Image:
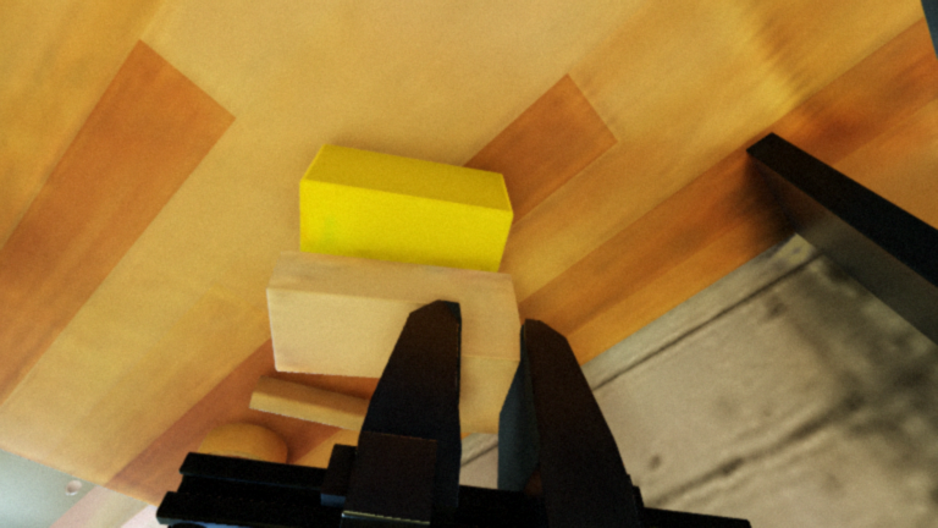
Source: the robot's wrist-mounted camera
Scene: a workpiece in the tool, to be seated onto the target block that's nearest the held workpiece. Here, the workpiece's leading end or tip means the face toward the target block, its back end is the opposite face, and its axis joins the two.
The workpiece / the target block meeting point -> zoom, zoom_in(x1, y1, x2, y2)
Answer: zoom_in(300, 100, 640, 440)
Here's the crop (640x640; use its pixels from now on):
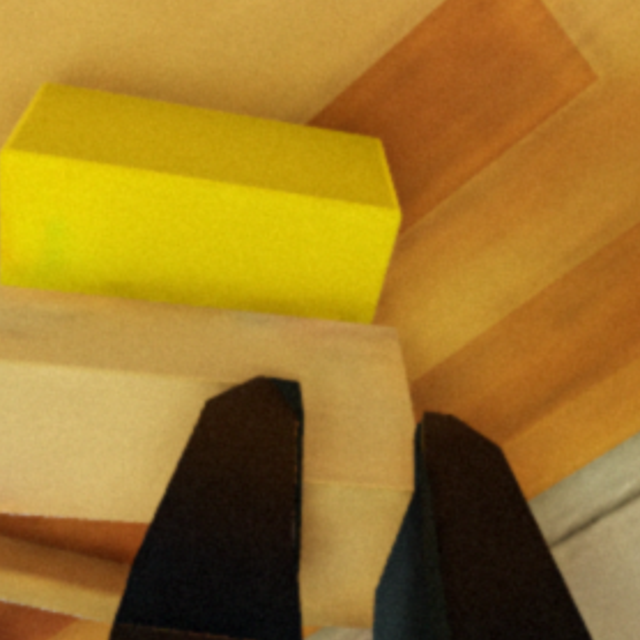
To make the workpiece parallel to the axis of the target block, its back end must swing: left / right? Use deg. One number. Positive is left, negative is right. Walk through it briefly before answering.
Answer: Leading end at x=181, y=380
10 mm back along its center line: x=175, y=432
If it were straight, that would be at x=175, y=427
The difference has a component of 1.5 px right
At about 7.54 px/mm, that's 1.5 / 7.54 = 0.2 mm
Its back end leans asin(0.2 / 10) = 1° that way, so its leading end points left
=> 1
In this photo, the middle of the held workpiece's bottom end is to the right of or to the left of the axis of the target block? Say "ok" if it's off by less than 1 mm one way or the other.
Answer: ok
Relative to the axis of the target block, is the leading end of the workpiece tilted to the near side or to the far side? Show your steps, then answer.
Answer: Leading end at x=181, y=380
10 mm back along its center line: x=175, y=432
If it were straight, that would be at x=175, y=427
The difference has a component of 4.7 px to the far side
At about 5.59 px/mm, that's 4.7 / 5.59 = 0.8 mm
Its back end leans asin(0.8 / 10) = 5° that way, so its leading end points to the near side
=> near side
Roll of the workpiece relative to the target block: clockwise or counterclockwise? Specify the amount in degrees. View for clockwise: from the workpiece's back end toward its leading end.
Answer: counterclockwise, 1 degree
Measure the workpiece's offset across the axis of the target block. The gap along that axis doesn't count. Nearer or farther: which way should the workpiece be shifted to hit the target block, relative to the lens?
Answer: Nearer
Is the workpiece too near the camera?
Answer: No
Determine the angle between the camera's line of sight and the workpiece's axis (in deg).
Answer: 44 degrees
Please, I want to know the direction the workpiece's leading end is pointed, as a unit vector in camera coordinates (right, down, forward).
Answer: [-0.05, -0.63, 0.78]
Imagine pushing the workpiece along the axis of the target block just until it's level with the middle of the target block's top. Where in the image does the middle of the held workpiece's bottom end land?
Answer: x=190, y=309
